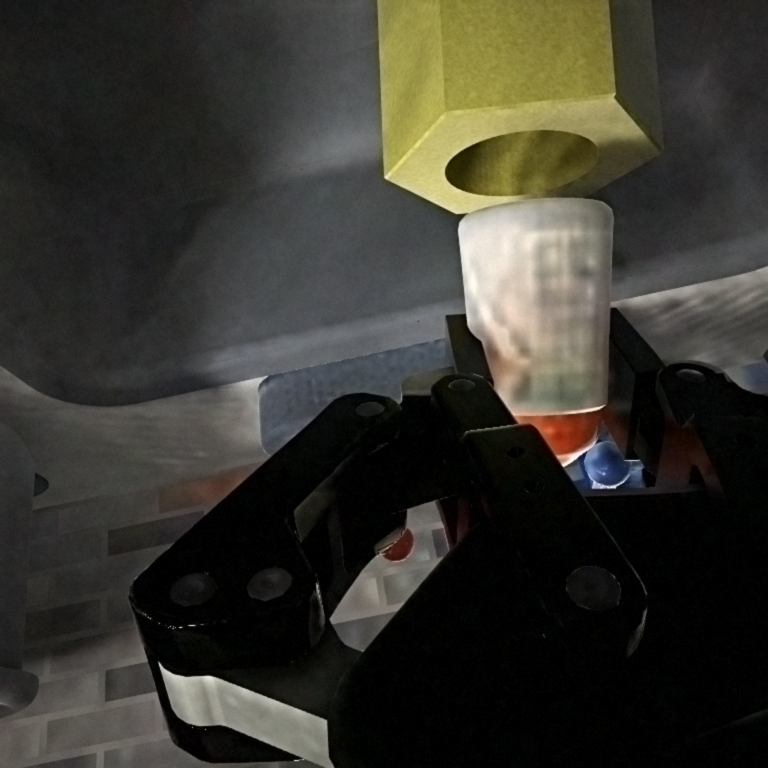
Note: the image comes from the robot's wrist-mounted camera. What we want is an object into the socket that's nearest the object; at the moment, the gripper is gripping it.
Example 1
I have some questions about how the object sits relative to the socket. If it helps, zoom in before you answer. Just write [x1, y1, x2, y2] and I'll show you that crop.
[298, 30, 768, 500]
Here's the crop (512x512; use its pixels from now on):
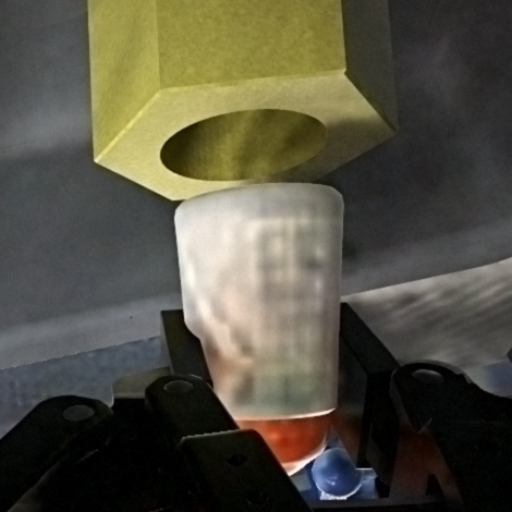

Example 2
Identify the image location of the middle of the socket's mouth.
(242, 149)

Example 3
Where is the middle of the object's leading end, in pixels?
(256, 197)

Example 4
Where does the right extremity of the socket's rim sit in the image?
(327, 137)

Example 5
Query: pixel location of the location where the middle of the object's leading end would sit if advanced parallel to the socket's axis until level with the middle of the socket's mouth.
(252, 136)

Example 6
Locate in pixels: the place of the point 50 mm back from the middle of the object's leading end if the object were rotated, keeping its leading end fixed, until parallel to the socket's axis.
(271, 431)

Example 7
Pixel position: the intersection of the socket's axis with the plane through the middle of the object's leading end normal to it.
(245, 208)

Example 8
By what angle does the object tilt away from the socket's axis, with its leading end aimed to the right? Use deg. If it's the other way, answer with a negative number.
1.6

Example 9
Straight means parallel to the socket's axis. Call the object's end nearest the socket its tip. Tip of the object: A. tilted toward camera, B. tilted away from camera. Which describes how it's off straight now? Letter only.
A

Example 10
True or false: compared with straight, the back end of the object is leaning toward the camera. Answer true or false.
false

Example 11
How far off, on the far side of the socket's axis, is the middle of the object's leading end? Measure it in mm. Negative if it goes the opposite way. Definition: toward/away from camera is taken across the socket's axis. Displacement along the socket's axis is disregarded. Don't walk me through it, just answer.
-5.9

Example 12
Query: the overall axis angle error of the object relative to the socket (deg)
9.9°
